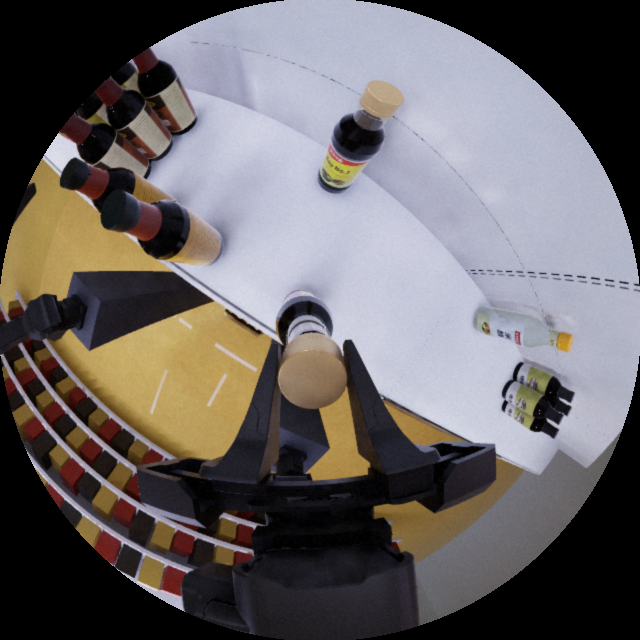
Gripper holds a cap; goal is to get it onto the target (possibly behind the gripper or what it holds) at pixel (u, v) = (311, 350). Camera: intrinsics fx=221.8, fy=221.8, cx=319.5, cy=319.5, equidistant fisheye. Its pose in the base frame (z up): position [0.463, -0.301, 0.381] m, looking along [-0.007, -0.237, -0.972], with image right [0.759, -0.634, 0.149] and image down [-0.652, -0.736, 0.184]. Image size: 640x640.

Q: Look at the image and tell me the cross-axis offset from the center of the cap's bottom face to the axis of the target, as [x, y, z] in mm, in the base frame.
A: [1.4, -0.9, 0.0]
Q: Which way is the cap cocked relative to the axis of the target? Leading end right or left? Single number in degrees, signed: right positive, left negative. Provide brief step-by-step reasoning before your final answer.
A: Leading end at (312, 361)
20 mm back along its center line: (313, 378)
If it were straight, that would be at (317, 374)
The difference has a component of 4.2 px left
At about 1.88 px/mm, that's 4.2 / 1.88 = 2.2 mm
Its tail end leans asin(2.2 / 20) = 6° that way, so its leading end points right
Answer: +6
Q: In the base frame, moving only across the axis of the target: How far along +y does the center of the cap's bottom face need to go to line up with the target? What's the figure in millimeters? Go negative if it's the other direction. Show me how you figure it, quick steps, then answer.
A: Move right ≈ 1.6 mm, along [0.92, -0.39, 0.00]
Move to the far side ≈ 0.3 mm, along [-0.39, -0.92, 0.00]
y: 1.6 × -0.39 + 0.3 × -0.92 = -0.9 mm
Answer: -0.9
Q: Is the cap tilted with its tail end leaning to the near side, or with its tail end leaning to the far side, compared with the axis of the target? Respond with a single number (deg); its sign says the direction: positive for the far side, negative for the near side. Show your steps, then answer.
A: Leading end at (312, 361)
20 mm back along its center line: (313, 378)
If it were straight, that would be at (317, 374)
The difference has a component of 2.1 px to the far side
At about 1.68 px/mm, that's 2.1 / 1.68 = 1.2 mm
Its tail end leans asin(1.2 / 20) = 3° that way, so its leading end points to the near side
Answer: +3
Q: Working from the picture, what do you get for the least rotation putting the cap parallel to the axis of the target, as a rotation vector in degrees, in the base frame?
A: [-1, 7, 0]
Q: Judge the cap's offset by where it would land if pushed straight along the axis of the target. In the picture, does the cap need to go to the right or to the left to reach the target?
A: It needs to go to the right.
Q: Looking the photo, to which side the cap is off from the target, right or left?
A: Left
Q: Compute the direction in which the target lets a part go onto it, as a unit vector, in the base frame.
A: [0.00, 0.00, -1.00]
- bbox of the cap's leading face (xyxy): [282, 332, 342, 387]
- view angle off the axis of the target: 20°
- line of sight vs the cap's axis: 27°
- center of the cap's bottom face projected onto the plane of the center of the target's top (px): (309, 351)
